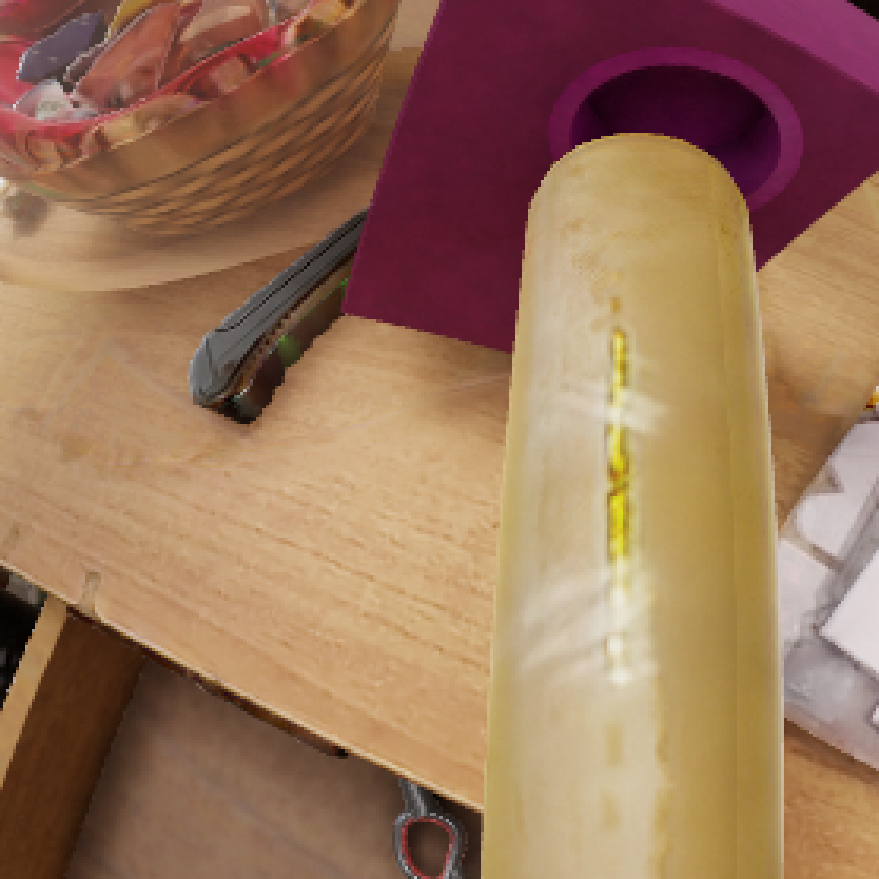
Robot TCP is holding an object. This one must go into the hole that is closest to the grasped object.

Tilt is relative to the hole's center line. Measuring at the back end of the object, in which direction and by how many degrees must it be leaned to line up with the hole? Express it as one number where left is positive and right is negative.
+3°

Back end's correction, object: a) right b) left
b

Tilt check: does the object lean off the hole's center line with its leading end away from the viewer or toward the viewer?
away

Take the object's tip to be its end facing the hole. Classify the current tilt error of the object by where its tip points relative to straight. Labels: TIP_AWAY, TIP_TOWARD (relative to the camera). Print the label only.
TIP_AWAY
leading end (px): (638, 209)
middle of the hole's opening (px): (675, 144)
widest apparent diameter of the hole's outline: 212 px
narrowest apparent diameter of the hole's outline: 146 px
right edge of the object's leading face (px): (739, 214)
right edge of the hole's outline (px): (780, 155)
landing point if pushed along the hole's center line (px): (643, 141)
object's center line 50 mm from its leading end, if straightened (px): (622, 418)
